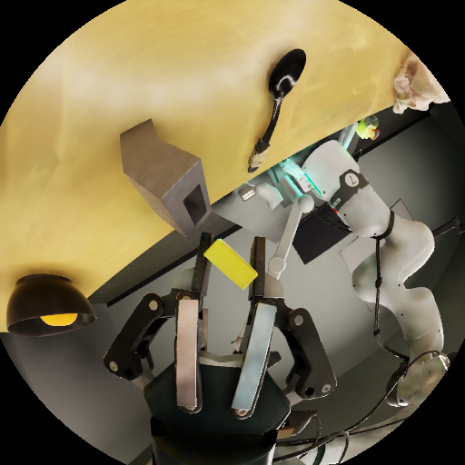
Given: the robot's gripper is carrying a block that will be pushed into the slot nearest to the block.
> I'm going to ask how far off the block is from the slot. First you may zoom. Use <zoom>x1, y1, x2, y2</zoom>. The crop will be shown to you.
<zoom>120, 130, 290, 300</zoom>
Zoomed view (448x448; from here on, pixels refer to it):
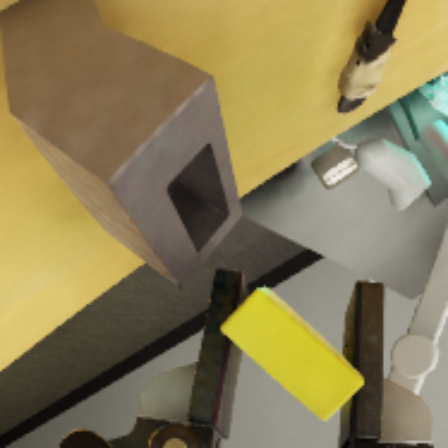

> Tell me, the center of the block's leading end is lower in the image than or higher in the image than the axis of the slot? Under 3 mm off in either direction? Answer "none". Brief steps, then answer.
Leading end at (245, 303), slot at (203, 203)
Gap along the axis ≈ 21.1 mm
Pushed straight in, it lands at (176, 254)
Its miss has a component of 56.7 px toward the bottom of the picture
Scale that way ≈ 4.23 px/mm
Offset = 56.7 / 4.23 = 13.4 mm
So: lower

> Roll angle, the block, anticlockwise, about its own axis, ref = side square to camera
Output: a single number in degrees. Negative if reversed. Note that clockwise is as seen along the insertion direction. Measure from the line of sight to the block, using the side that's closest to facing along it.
5

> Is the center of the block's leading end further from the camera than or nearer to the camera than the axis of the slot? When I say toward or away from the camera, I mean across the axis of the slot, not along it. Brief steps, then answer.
Leading end at (245, 303), slot at (203, 203)
Gap along the axis ≈ 21.1 mm
Pushed straight in, it lands at (176, 254)
Its miss has a component of 6.9 px further from the camera
Scale that way ≈ 1.75 px/mm
Offset = 6.9 / 1.75 = 3.9 mm
So: further

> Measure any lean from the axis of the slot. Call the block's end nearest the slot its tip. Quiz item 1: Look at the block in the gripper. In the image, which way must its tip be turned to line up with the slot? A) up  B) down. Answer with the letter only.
B

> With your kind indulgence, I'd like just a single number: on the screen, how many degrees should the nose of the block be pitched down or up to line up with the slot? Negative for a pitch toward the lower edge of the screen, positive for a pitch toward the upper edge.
-9°

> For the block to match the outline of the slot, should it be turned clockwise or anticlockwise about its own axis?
clockwise

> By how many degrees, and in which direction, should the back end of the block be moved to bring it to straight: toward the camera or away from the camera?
8°, toward the camera

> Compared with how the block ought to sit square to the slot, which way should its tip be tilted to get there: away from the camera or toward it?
Away from the camera
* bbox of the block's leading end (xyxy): [215, 282, 268, 326]
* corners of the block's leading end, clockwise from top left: (256, 282), (268, 286), (238, 319), (215, 326)
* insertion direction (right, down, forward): [-0.82, -0.54, 0.19]
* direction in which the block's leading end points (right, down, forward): [-0.73, -0.68, 0.05]
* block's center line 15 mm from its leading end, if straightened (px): (299, 340)
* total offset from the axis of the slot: 14.0 mm
